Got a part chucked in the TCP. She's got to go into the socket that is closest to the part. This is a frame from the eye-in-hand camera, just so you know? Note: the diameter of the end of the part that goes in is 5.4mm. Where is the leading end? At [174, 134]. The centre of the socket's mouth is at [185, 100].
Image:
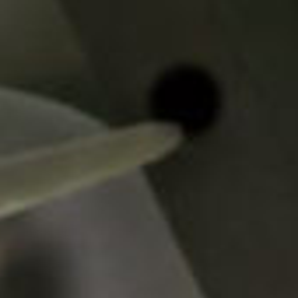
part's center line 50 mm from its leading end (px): [90, 160]
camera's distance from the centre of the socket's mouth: 36.9 cm
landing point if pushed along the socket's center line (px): [180, 133]
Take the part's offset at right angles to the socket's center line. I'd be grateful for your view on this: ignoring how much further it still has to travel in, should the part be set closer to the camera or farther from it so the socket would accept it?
closer
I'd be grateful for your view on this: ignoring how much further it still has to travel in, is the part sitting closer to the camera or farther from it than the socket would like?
farther
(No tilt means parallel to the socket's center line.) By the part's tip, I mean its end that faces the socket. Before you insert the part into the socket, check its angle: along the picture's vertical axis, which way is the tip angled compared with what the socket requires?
Up
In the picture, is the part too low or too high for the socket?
It's too low in the picture.
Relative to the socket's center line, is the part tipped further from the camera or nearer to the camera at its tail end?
nearer
